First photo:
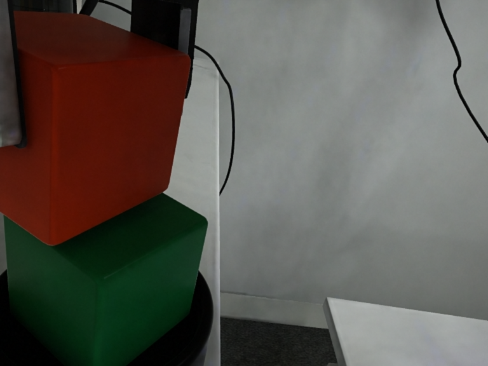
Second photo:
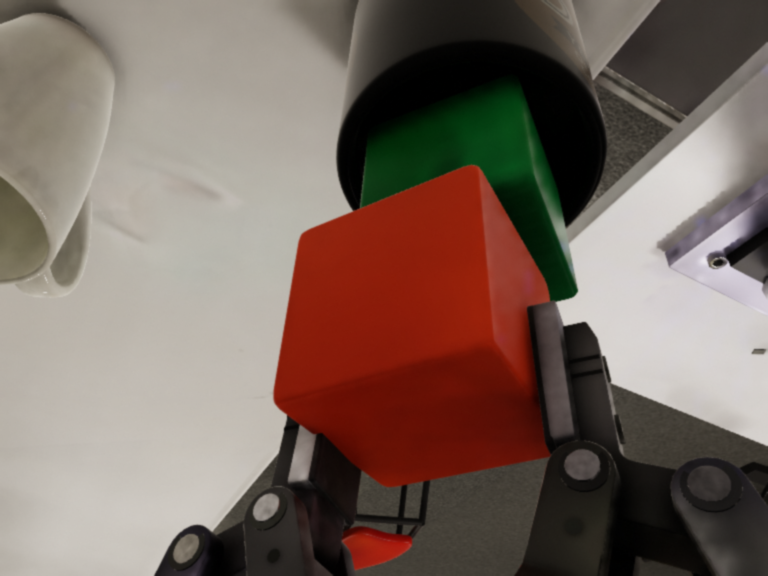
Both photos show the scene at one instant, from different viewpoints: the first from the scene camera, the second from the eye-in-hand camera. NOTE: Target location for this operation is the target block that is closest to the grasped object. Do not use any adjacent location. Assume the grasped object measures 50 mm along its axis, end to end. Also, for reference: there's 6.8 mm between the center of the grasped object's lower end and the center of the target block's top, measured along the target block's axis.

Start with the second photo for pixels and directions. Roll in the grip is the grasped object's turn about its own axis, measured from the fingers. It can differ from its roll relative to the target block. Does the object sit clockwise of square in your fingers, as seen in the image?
No
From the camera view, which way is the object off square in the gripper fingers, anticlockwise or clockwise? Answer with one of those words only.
anticlockwise
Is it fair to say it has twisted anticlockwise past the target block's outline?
Yes
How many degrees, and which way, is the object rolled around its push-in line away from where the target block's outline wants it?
4.2° counterclockwise.
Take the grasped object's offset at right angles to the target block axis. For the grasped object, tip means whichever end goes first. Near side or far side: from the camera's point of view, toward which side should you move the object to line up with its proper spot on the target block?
Far side
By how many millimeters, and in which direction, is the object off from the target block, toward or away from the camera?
10.9 mm toward the camera
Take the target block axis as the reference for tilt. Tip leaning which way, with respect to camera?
Toward the camera.
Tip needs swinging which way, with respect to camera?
Away from the camera.
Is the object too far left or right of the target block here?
left
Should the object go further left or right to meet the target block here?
right
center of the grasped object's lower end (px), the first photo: (67, 183)
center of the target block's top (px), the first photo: (112, 211)
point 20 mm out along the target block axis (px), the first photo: (116, 160)
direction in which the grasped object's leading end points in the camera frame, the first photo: [-0.23, 0.85, 0.47]
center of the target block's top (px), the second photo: (472, 267)
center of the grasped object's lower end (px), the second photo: (427, 258)
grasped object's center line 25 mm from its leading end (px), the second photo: (427, 334)
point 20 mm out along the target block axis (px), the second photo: (475, 322)
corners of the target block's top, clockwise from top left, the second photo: (354, 233), (534, 175), (580, 298), (425, 336)
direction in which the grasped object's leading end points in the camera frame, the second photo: [0.04, -0.77, 0.64]
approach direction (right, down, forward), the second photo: [0.05, -0.74, 0.67]
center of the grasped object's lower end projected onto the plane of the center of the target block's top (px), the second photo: (427, 240)
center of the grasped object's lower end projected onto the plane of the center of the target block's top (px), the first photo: (67, 200)
